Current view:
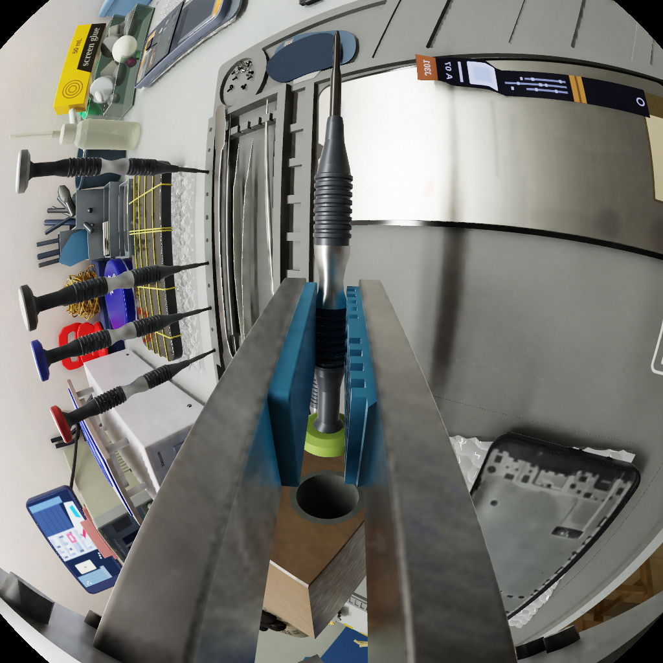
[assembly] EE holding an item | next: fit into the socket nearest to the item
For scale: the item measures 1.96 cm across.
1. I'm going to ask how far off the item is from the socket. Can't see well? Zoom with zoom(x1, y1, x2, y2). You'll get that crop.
zoom(140, 190, 510, 560)
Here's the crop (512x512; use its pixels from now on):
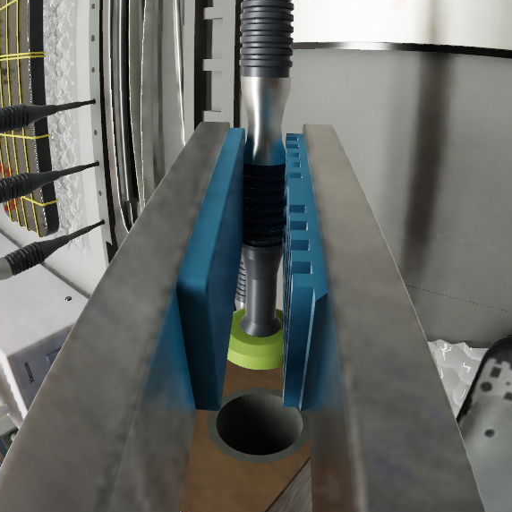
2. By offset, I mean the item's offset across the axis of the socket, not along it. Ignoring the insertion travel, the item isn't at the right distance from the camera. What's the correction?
Bring it closer to the camera.
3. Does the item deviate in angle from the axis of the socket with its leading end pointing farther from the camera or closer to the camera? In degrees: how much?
Farther, 1°
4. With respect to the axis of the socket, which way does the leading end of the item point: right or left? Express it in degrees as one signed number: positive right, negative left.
-1
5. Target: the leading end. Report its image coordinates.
(260, 344)
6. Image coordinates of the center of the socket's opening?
(259, 422)
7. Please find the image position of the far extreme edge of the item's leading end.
(260, 319)
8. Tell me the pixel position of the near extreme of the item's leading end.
(259, 372)
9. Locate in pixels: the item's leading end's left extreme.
(217, 342)
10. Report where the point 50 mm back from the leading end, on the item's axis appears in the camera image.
(264, 124)
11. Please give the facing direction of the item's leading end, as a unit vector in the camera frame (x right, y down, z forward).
[-0.02, 0.95, 0.31]
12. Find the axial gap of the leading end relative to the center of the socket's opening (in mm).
17.8 mm
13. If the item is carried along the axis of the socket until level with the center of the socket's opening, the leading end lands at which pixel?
(259, 397)
